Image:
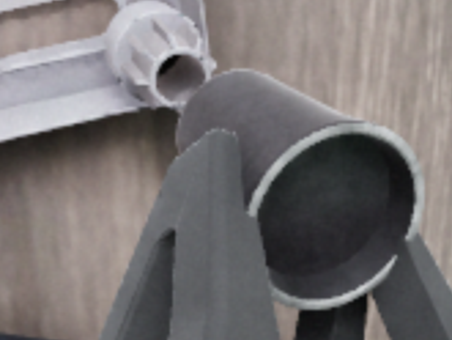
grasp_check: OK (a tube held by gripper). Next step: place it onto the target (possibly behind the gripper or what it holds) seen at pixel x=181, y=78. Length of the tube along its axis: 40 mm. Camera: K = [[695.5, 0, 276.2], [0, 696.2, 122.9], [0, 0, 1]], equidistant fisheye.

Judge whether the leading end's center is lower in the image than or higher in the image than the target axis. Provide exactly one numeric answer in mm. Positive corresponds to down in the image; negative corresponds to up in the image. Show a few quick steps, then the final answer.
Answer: Leading end at (234,128), target at (181,78)
Gap along the axis ≈ 31.7 mm
Pushed straight on, it lands at (190,86)
Its miss has a component of 8.3 px down in the image
Scale that way ≈ 4.36 px/mm
Offset = 8.3 / 4.36 = 1.9 mm
Final answer: 1.9
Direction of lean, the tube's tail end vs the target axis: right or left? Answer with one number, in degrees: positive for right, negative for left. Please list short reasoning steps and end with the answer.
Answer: Leading end at (234,128)
30 mm back along its center line: (307,192)
If it were straight, that would be at (298,189)
The difference has a component of 9.1 px right
At about 6.45 px/mm, that's 9.1 / 6.45 = 1.4 mm
Its tail end leans asin(1.4 / 30) = 3° that way, so its leading end points left
Final answer: 3
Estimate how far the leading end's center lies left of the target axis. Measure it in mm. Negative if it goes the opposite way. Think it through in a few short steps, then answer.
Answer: Leading end at (234,128), target at (181,78)
Gap along the axis ≈ 31.7 mm
Pushed straight on, it lands at (190,86)
Its miss has a component of 8.8 px right
Scale that way ≈ 4.37 px/mm
Offset = 8.8 / 4.37 = 2.0 mm
Final answer: -2.0
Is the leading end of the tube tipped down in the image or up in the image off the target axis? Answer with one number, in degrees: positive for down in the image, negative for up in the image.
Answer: -2
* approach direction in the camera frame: [-0.36, -0.29, 0.89]
